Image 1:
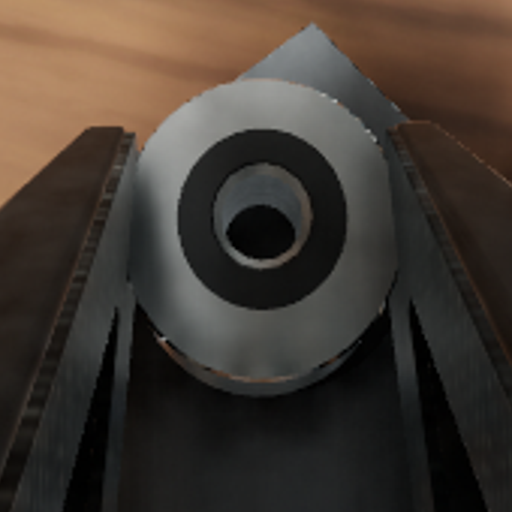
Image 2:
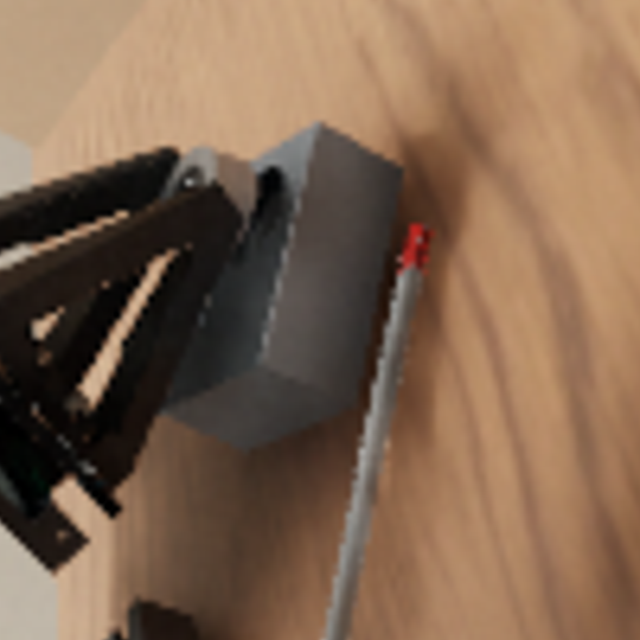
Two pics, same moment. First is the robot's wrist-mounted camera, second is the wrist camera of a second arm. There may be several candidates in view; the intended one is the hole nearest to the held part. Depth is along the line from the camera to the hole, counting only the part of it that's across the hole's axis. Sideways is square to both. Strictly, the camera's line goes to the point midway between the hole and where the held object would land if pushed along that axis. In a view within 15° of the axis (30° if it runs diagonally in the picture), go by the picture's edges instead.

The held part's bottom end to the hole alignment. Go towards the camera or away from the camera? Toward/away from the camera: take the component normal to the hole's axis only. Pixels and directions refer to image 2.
towards

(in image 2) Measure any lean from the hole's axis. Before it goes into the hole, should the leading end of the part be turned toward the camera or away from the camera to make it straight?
toward

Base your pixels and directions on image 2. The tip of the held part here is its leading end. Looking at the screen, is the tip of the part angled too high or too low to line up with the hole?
Too high

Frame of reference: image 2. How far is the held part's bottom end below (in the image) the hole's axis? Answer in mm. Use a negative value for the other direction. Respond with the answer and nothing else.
2

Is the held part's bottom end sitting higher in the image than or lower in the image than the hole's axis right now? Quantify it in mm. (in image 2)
lower, 2 mm

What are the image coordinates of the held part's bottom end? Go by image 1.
(260, 245)

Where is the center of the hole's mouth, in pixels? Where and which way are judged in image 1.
(284, 245)

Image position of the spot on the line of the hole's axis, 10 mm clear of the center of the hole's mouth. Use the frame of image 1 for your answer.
(279, 216)

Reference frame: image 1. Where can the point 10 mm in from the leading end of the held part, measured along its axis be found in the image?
(261, 223)

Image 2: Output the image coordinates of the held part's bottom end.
(227, 211)

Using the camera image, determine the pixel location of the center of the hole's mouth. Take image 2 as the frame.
(252, 217)

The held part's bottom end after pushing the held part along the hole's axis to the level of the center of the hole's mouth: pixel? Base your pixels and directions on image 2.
(246, 220)

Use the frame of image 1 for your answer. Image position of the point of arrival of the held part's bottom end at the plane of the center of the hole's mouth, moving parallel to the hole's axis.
(264, 262)

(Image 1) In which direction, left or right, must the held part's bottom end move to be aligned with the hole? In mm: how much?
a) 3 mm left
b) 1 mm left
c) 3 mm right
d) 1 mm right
c

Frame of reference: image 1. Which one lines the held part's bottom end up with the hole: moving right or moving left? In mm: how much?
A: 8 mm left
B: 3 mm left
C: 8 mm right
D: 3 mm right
D
